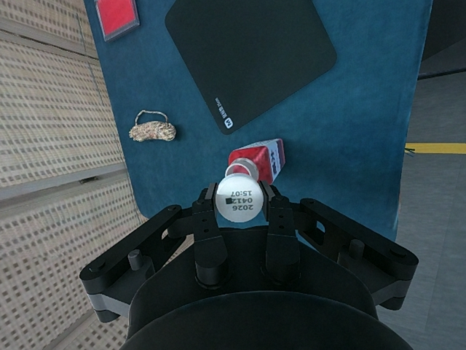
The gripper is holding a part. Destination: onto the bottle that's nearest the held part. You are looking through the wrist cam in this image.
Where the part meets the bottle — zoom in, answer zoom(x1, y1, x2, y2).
zoom(190, 150, 290, 250)
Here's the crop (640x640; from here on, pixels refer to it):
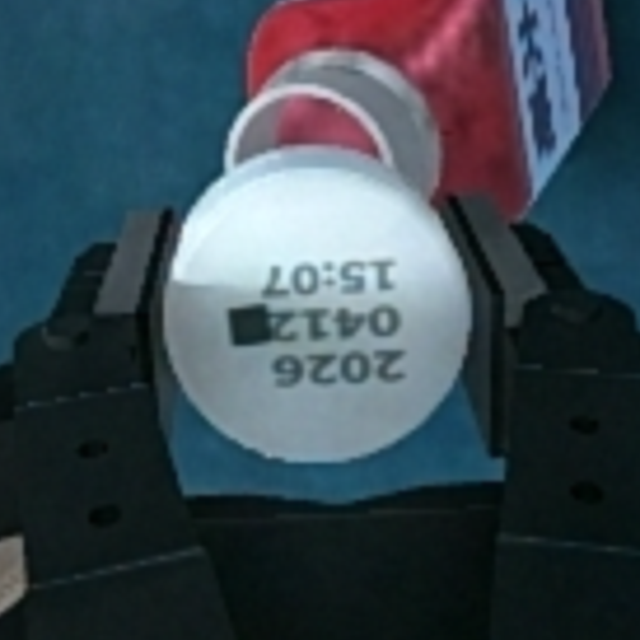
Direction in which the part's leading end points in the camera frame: [0.00, -0.17, 0.99]
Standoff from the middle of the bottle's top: 4.20 cm
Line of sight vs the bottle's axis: 28.5°

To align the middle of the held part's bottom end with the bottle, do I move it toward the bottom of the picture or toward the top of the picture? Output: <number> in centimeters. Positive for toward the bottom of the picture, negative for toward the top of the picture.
-0.13

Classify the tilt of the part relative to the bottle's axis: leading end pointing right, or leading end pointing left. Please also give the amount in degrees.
Left, 23.9°

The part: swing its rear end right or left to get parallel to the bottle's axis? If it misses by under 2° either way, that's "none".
Left

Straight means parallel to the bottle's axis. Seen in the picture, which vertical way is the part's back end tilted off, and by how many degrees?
Up, 7.6°

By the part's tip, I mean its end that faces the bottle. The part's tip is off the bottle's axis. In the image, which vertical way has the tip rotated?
Down
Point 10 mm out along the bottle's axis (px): [285, 190]
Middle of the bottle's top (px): [307, 174]
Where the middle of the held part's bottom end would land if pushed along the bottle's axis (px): [402, 194]
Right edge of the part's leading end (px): [453, 291]

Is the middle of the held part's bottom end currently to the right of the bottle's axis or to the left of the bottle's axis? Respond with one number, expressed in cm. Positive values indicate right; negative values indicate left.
1.81

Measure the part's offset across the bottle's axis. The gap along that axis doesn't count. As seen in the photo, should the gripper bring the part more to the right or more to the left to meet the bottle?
It should bring it more to the left.
